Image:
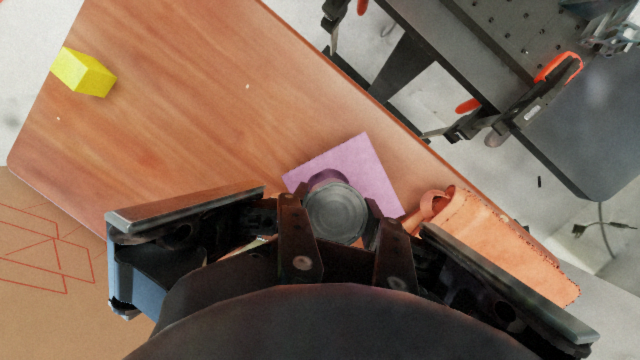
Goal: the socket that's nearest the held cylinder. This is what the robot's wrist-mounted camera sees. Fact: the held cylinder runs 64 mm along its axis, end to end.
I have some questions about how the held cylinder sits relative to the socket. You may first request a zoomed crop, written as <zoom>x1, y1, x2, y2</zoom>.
<zoom>280, 130, 400, 250</zoom>
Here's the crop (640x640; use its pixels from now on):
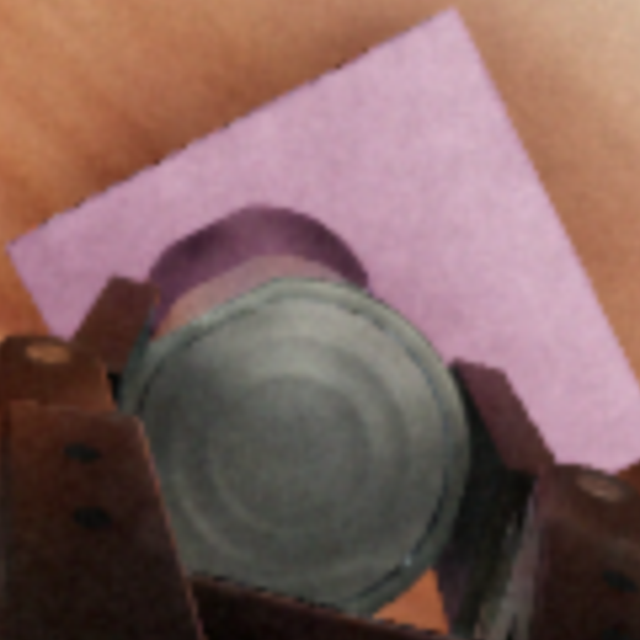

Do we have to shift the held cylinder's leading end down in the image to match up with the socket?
No

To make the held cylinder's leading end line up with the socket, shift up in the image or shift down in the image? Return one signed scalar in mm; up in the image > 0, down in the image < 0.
7.5

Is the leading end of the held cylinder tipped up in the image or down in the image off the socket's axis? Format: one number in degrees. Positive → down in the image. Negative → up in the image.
6

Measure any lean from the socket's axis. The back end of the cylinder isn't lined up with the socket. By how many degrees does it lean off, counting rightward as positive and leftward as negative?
+2°

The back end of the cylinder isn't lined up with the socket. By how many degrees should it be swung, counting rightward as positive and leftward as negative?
-2°

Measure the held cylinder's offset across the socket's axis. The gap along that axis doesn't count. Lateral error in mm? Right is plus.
2.8 mm

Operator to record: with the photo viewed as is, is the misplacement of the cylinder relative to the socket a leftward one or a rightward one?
Rightward
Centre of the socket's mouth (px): (257, 324)
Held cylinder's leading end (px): (271, 374)
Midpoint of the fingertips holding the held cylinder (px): (289, 381)
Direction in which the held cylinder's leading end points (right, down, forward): [0.02, -0.06, 1.00]

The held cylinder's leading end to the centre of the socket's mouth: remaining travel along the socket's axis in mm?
Unclear from nearly end-on: probably 0 to 13 mm. A look from the side would settle it.
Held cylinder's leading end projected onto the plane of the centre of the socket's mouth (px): (271, 364)
